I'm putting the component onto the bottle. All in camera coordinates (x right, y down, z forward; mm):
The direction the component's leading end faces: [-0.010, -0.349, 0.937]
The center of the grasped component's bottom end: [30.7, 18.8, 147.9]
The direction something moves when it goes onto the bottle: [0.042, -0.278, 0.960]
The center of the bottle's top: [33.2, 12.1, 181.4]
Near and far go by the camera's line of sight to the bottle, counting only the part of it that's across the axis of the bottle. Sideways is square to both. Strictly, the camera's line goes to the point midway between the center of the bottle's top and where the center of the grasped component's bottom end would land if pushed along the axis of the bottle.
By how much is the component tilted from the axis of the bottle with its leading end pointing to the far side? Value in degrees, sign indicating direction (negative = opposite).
-5
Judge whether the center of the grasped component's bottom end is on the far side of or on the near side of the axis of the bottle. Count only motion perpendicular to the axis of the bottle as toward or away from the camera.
near side
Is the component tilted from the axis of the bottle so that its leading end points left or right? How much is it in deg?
left, 1°
